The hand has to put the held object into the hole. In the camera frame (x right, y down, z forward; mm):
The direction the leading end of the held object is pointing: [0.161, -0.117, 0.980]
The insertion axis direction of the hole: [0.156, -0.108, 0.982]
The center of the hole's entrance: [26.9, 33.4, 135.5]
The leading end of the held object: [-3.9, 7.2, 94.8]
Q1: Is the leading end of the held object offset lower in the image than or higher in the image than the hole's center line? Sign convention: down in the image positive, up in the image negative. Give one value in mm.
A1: -30.5

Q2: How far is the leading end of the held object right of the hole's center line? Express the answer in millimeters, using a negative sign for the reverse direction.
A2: -24.5

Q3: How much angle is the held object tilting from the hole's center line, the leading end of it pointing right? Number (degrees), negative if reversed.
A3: 0.3

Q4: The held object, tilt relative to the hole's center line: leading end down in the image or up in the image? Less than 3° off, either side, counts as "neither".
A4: neither
